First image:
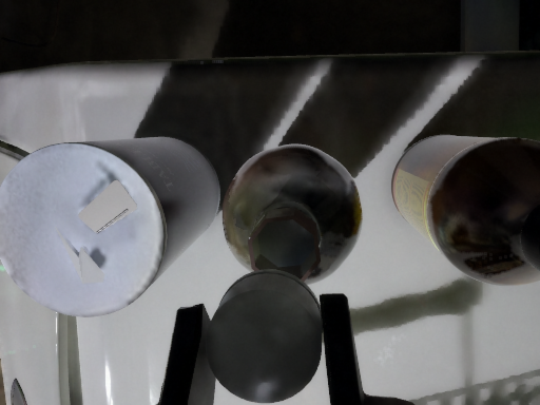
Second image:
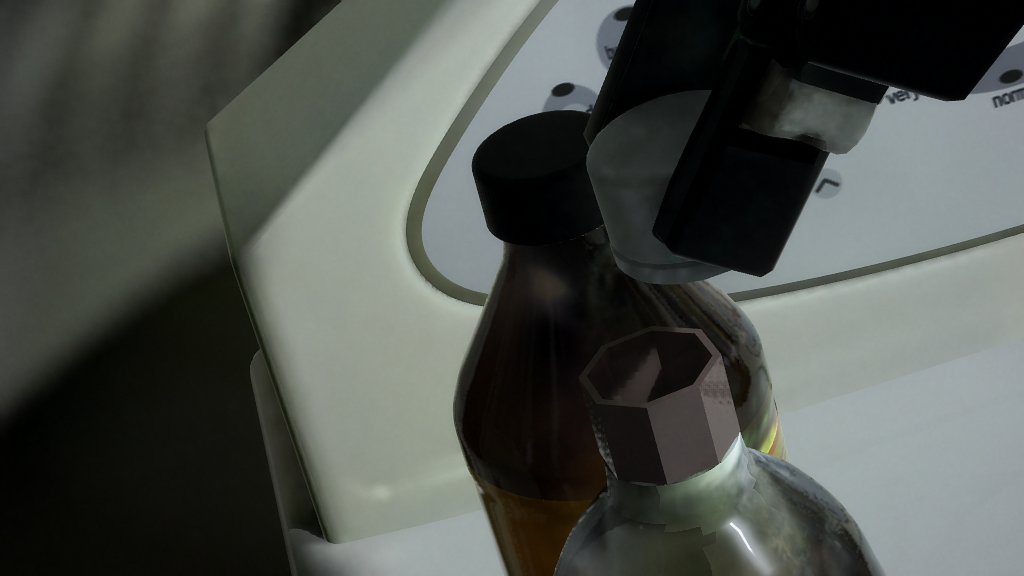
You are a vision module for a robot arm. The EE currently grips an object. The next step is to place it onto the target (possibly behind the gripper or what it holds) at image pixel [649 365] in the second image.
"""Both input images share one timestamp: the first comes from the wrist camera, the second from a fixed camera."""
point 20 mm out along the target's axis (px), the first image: (280, 269)
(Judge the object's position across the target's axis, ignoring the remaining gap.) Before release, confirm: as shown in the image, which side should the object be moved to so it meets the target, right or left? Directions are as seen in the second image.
Left
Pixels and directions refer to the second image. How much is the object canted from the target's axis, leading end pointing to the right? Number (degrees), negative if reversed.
4
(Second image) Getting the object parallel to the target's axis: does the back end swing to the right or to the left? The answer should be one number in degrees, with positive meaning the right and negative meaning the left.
4
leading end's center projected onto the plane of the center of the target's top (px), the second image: (729, 349)
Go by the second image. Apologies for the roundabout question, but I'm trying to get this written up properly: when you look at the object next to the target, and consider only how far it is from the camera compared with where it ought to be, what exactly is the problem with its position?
It's too close to the camera
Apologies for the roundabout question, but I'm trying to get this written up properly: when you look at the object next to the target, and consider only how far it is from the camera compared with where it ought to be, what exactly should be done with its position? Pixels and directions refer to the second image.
Move it farther from the camera
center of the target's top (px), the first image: (283, 251)
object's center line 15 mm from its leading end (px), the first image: (265, 341)
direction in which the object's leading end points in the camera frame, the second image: [0.30, 0.81, 0.51]
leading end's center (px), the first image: (269, 320)
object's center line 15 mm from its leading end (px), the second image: (677, 160)
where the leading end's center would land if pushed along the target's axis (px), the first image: (276, 291)
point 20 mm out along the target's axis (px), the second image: (624, 272)
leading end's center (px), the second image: (701, 232)
